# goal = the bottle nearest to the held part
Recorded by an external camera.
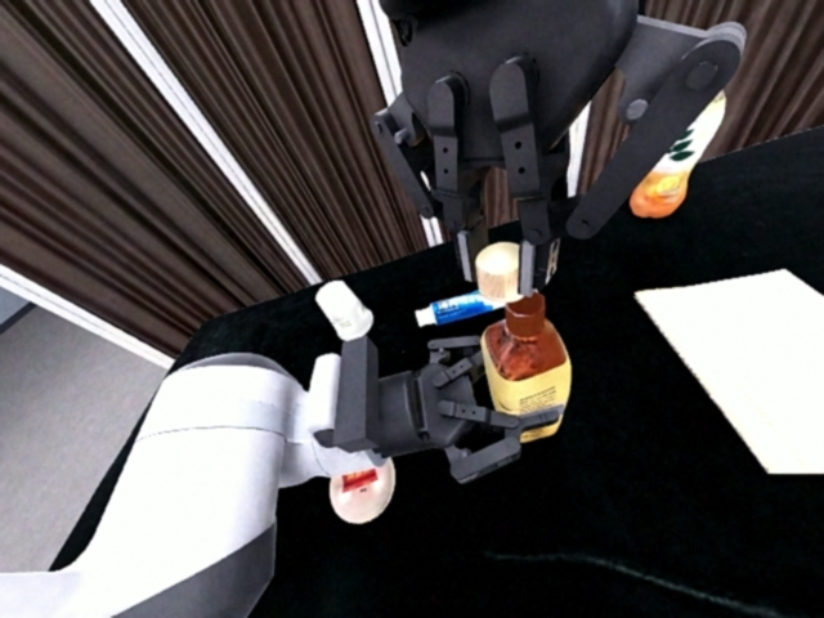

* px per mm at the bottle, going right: 1.7
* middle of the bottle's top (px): (524, 302)
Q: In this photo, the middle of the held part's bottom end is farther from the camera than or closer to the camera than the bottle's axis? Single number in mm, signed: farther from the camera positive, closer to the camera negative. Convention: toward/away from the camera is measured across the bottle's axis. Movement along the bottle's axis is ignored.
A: 10.5
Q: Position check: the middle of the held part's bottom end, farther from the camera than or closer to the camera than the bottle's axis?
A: farther
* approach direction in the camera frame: [0.29, 0.64, 0.71]
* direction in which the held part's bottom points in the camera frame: [0.30, 0.65, 0.70]
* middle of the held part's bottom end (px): (503, 287)
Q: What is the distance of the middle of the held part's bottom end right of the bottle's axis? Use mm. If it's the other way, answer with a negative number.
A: -12.5
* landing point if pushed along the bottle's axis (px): (503, 291)
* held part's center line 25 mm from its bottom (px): (501, 257)
